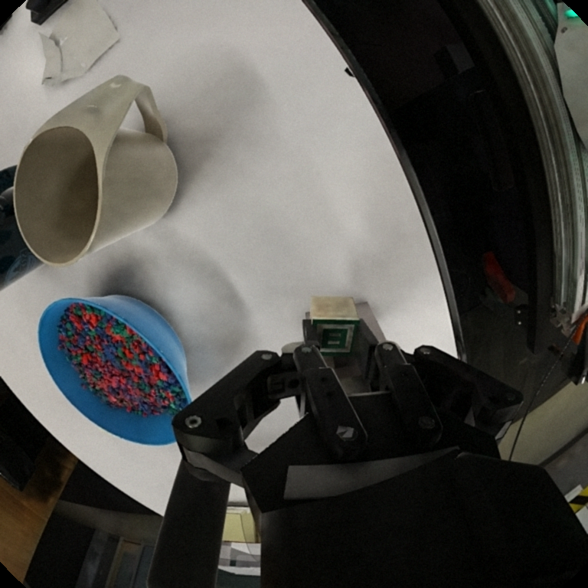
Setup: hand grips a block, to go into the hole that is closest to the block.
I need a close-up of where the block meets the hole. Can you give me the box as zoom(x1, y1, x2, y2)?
zoom(260, 270, 420, 430)
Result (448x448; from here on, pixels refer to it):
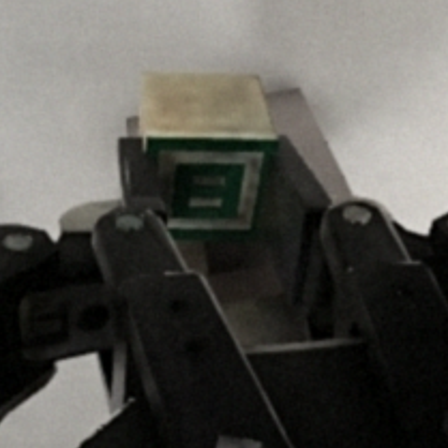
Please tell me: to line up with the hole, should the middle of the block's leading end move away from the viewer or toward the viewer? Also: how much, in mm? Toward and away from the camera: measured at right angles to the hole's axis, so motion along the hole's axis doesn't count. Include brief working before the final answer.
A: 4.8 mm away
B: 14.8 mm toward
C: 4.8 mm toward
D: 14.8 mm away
Leading end at (195, 201), hole at (270, 251)
Gap along the axis ≈ 6.2 mm
Pushed straight in, it lands at (199, 221)
Its miss has a component of 38.7 px away from the viewer
Scale that way ≈ 2.61 px/mm
Offset = 38.7 / 2.61 = 14.8 mm
Final answer: B
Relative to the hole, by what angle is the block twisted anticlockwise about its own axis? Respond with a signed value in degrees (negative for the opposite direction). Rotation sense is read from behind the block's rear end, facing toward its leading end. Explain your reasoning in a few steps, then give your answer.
Across its leading end, its midline runs from (137, 200) to (252, 202)
Matched to the hole, that would run from (137, 201) to (252, 201)
So it's rolled about 1° clockwise
Final answer: -1
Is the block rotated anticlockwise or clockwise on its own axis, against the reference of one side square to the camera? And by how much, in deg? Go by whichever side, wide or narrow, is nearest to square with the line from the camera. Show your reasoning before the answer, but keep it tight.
Across its leading end, its midline runs from (137, 200) to (252, 202)
Square to the camera, that would run from (138, 194) to (253, 208)
So it's rolled about 9° anticlockwise
Final answer: 9 deg anticlockwise
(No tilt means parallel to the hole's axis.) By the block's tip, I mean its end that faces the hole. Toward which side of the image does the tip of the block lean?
Left
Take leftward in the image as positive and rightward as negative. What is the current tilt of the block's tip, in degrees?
13°
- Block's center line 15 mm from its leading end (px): (201, 151)
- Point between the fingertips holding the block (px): (201, 176)
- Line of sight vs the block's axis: 51 deg
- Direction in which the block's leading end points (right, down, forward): [-0.02, 0.87, 0.50]
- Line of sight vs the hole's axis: 50 deg
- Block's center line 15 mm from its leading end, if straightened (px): (187, 149)
